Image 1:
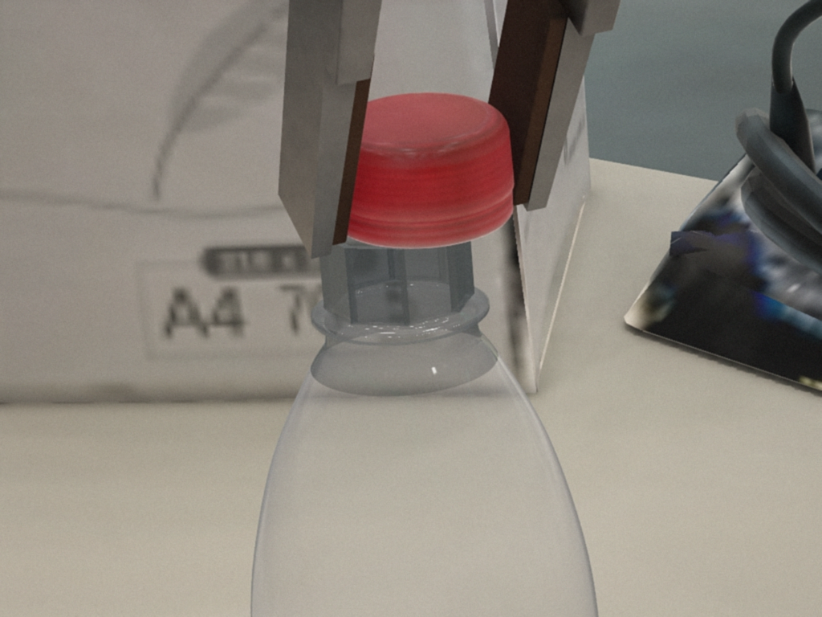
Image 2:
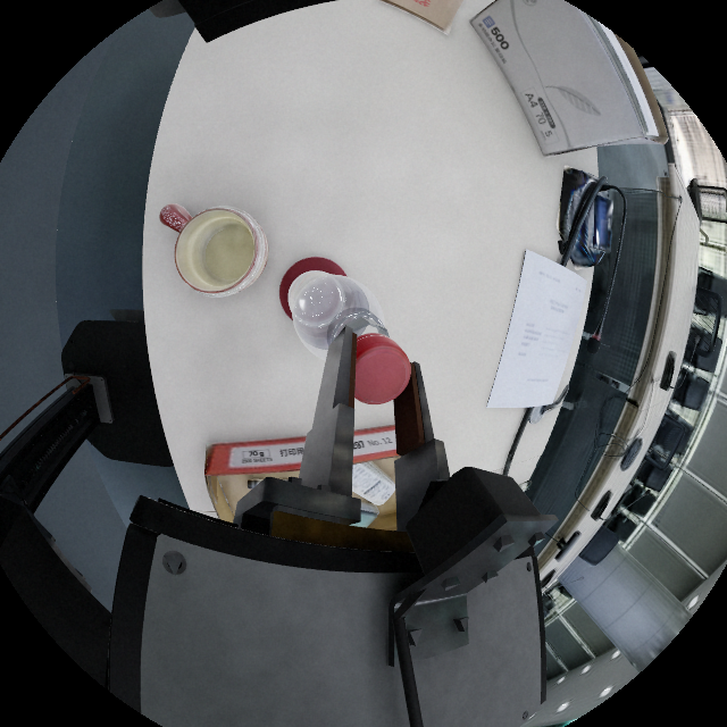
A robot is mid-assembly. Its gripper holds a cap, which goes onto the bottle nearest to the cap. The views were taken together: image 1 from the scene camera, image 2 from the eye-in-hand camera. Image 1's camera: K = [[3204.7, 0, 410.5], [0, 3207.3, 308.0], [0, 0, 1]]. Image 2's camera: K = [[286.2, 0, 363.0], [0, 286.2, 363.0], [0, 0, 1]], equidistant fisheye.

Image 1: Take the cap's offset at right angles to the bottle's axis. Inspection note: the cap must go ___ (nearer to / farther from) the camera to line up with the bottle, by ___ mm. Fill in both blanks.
Farther from, 3.8 mm
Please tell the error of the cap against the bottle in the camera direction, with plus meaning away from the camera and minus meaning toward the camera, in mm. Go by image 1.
-3.8 mm
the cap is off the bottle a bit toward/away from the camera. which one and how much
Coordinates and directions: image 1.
toward, 3.8 mm
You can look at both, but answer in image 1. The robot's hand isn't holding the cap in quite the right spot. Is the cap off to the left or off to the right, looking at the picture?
It's off to the right.
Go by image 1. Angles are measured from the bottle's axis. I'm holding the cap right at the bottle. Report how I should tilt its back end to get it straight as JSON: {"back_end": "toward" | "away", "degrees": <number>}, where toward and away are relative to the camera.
{"back_end": "away", "degrees": 4}
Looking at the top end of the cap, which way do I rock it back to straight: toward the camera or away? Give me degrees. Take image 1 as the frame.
Away from the camera, 4°
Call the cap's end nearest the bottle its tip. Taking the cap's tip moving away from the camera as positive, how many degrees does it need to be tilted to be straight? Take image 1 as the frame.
-4°
